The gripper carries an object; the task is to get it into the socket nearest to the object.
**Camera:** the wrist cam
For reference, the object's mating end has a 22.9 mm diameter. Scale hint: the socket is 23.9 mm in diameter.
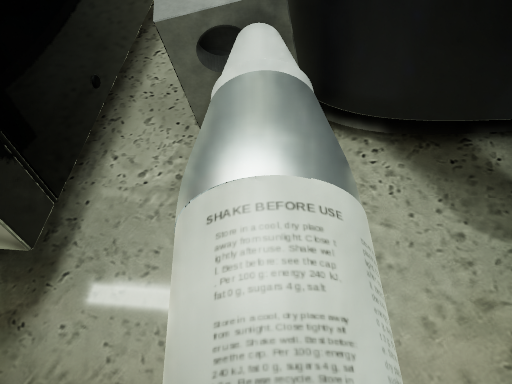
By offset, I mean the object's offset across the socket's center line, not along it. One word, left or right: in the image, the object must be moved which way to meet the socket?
left

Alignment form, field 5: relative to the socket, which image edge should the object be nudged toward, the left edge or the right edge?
Left edge

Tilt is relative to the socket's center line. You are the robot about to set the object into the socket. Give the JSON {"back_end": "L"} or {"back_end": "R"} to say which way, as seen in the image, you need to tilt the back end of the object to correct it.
{"back_end": "R"}

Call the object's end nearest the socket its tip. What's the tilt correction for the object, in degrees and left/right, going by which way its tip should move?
4° left

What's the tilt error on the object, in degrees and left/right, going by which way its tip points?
4° right

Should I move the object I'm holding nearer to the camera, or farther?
I should move it farther.
